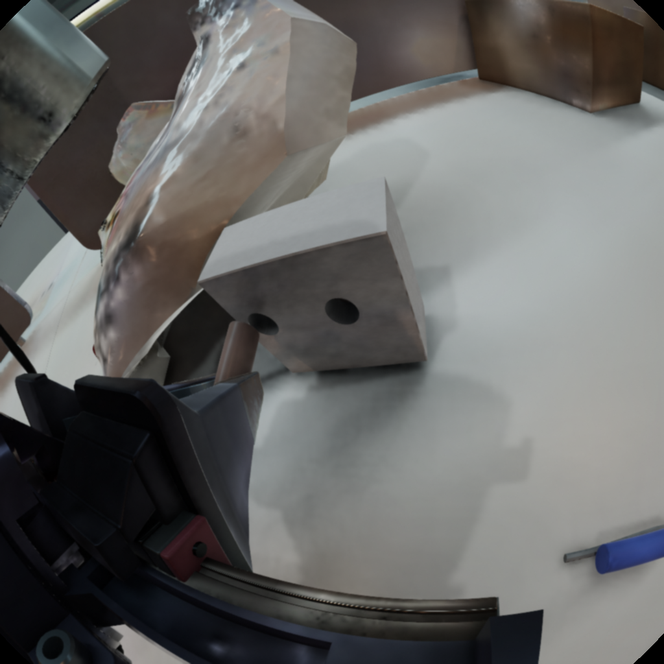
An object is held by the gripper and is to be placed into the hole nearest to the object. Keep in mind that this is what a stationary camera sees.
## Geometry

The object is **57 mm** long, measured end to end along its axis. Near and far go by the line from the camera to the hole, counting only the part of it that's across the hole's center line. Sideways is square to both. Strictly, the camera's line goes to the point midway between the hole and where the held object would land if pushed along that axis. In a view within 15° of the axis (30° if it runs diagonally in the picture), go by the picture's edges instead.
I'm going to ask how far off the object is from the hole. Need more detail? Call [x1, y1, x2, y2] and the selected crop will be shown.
[190, 270, 340, 420]
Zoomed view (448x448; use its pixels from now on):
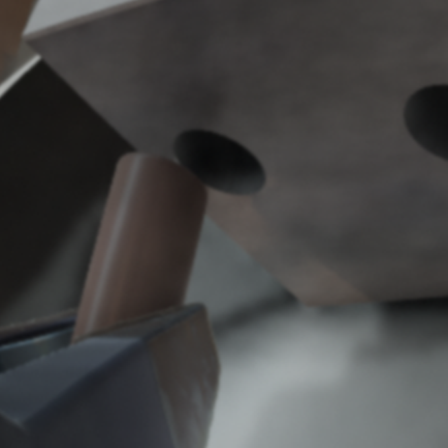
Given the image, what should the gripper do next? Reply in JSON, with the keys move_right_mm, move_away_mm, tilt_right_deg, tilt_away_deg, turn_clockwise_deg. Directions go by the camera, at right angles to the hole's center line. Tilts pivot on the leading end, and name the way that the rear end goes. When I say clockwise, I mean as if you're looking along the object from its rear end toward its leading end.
{"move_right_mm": 7.5, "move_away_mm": 7.8, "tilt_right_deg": -2, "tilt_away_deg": -4, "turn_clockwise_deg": 0}
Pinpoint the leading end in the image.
[164, 178]
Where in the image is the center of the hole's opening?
[219, 164]
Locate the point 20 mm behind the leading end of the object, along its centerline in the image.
[133, 307]
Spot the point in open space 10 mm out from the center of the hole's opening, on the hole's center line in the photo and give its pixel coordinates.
[205, 218]
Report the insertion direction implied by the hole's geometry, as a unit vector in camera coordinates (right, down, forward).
[0.11, -0.84, 0.53]
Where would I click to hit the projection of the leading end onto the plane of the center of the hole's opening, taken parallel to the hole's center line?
[180, 124]
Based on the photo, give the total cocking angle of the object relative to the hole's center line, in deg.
4.3 deg
